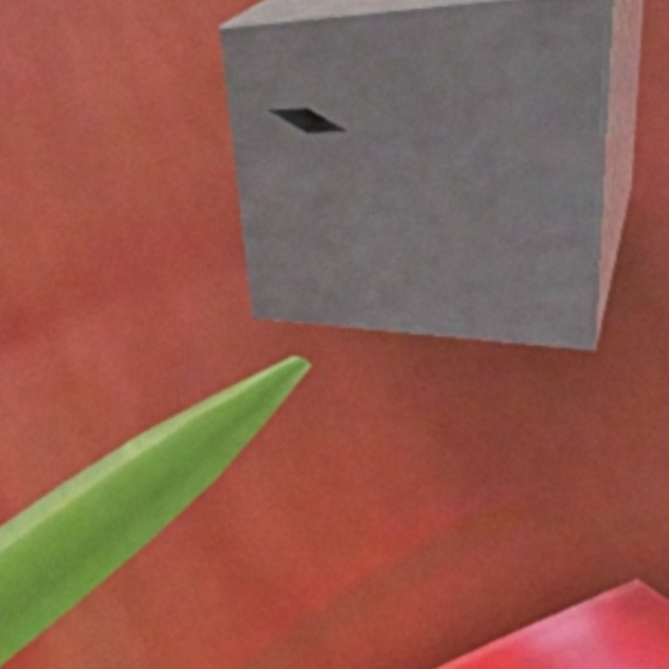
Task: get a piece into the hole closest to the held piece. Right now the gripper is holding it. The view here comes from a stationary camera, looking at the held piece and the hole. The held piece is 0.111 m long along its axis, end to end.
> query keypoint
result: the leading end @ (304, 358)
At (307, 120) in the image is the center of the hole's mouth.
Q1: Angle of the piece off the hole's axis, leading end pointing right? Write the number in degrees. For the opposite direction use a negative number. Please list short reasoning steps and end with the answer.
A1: Leading end at (304, 358)
20 mm back along its center line: (87, 524)
If it were straight, that would be at (171, 554)
The difference has a component of 97.8 px left
At about 19.0 px/mm, that's 97.8 / 19.0 = 5.1 mm
Its rear end leans asin(5.1 / 20) = 15° that way, so its leading end points right
Answer: 15

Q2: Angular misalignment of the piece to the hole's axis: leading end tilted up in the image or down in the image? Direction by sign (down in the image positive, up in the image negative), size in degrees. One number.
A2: -4

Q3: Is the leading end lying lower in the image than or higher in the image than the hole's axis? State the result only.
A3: Lower

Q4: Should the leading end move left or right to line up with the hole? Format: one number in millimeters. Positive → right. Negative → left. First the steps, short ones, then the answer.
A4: Leading end at (304, 358), hole at (307, 120)
Gap along the axis ≈ 25.9 mm
Pushed straight in, it lands at (405, 210)
Its miss has a component of 114.5 px right
Scale that way ≈ 12.0 px/mm
Offset = 114.5 / 12.0 = 9.5 mm
Answer: -9.5

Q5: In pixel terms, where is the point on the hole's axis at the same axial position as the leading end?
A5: (179, 238)

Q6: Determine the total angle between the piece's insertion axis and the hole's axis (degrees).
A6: 15°
